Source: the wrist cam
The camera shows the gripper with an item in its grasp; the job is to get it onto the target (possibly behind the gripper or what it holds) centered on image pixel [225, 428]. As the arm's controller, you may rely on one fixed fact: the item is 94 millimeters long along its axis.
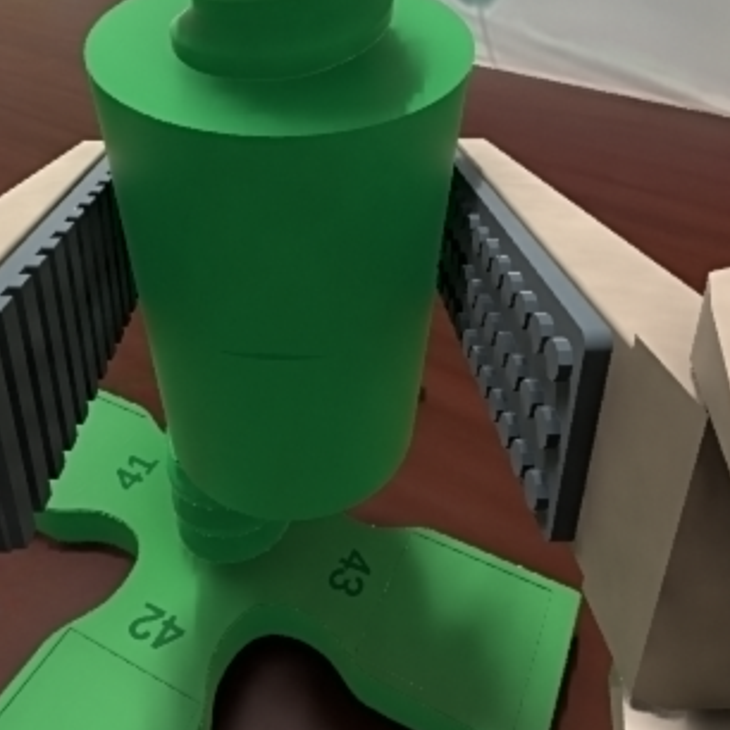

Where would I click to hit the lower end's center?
(291, 410)
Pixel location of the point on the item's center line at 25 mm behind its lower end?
(288, 307)
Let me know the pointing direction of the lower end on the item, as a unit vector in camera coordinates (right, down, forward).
[-0.01, 0.72, 0.69]
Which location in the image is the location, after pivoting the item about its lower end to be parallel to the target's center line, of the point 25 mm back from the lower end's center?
(289, 295)
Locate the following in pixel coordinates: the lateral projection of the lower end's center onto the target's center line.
(222, 400)
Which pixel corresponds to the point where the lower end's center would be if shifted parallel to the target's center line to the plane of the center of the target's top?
(292, 437)
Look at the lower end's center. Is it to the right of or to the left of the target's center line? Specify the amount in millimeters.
11.9 mm right
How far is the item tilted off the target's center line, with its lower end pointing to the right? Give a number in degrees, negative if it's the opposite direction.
1
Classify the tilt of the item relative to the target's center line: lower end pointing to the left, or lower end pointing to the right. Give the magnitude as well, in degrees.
1 degree right
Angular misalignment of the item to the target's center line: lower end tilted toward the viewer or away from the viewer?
Away
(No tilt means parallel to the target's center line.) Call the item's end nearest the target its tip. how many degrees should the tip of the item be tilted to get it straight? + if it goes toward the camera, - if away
+6°
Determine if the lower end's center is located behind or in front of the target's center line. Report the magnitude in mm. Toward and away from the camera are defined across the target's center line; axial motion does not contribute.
3.4 mm in front
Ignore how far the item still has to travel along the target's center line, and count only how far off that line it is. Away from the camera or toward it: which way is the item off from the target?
toward
